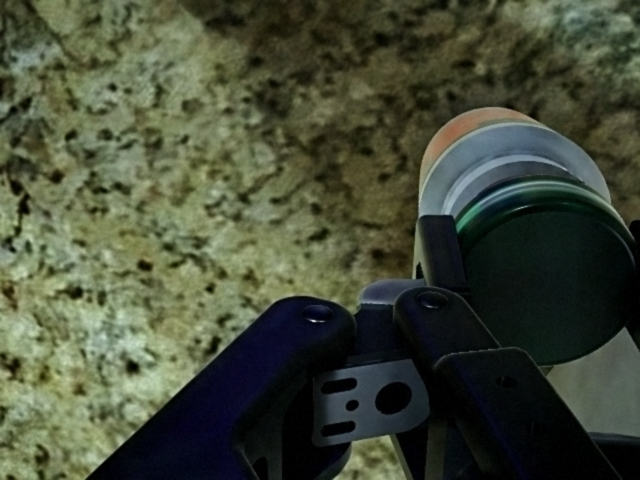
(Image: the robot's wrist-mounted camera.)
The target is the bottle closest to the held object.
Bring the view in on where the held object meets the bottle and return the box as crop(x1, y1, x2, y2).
crop(290, 40, 640, 390)
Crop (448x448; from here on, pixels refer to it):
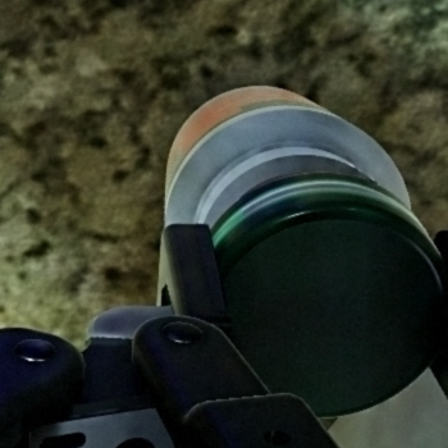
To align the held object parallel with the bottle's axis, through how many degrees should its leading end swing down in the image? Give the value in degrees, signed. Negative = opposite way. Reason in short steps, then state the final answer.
Leading end at (310, 279)
10 mm back along its center line: (320, 308)
If it were straight, that would be at (318, 295)
The difference has a component of 13.9 px down in the image
At about 6.0 px/mm, that's 13.9 / 6.0 = 2.3 mm
Its tail end leans asin(2.3 / 10) = 13° that way, so its leading end points up in the image
Answer: 13
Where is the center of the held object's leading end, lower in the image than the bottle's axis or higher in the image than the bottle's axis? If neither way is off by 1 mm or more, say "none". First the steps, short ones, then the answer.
Leading end at (310, 279), bottle at (299, 254)
Gap along the axis ≈ 17.8 mm
Pushed straight on, it lands at (297, 255)
Its miss has a component of 1.4 px down in the image
Scale that way ≈ 5.2 px/mm
Offset = 1.4 / 5.2 = 0.3 mm
Answer: none
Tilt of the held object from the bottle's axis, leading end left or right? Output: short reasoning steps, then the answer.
Leading end at (310, 279)
10 mm back along its center line: (320, 308)
If it were straight, that would be at (318, 295)
The difference has a component of 3.4 px right
At about 6.39 px/mm, that's 3.4 / 6.39 = 0.5 mm
Its tail end leans asin(0.5 / 10) = 3° that way, so its leading end points left
Answer: left
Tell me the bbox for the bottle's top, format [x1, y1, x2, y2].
[197, 154, 404, 350]
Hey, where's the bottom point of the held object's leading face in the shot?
(298, 377)
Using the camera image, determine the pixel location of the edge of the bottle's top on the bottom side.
(293, 350)
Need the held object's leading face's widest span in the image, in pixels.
240
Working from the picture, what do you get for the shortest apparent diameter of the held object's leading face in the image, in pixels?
202
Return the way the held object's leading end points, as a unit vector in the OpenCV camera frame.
[0.07, -0.45, 0.89]
